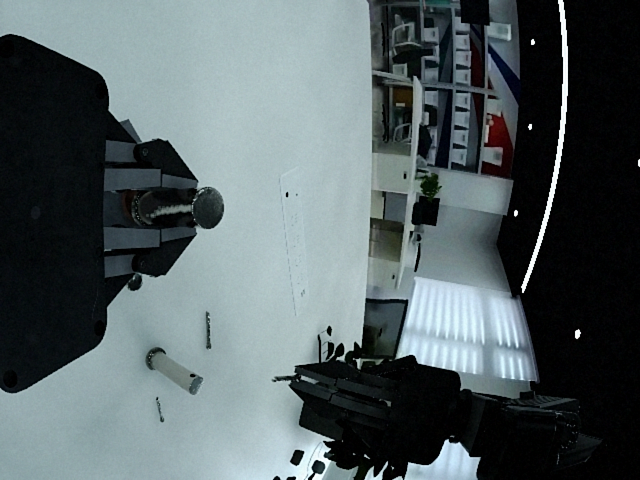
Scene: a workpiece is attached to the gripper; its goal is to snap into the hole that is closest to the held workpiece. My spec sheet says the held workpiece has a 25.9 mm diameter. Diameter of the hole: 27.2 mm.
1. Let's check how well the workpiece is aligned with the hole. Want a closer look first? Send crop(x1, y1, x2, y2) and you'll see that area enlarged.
crop(80, 110, 270, 300)
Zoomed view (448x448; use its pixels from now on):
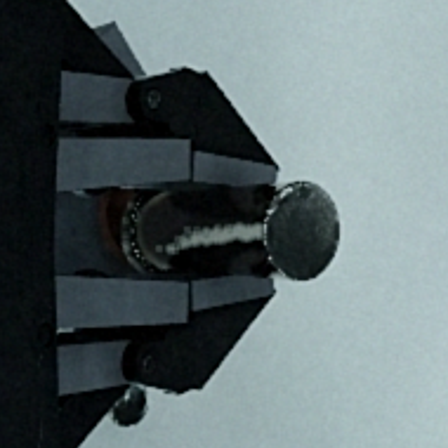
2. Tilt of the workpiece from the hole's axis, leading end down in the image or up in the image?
down
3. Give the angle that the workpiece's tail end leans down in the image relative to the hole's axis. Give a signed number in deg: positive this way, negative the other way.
-4
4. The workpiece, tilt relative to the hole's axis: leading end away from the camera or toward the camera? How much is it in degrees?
7° away
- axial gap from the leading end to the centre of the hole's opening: 13.1 mm
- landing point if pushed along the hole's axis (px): (137, 226)
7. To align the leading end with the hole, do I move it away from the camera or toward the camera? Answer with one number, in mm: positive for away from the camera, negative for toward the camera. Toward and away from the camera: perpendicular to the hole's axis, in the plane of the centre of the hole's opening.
2.4
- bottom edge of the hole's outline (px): (139, 258)
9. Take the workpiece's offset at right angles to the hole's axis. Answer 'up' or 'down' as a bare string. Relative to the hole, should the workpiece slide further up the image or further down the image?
up
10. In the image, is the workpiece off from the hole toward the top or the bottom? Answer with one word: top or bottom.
bottom
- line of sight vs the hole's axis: 31°
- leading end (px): (161, 230)
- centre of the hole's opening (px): (146, 210)
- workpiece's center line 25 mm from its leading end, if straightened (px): (214, 239)
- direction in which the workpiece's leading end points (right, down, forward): [-0.87, -0.09, 0.48]
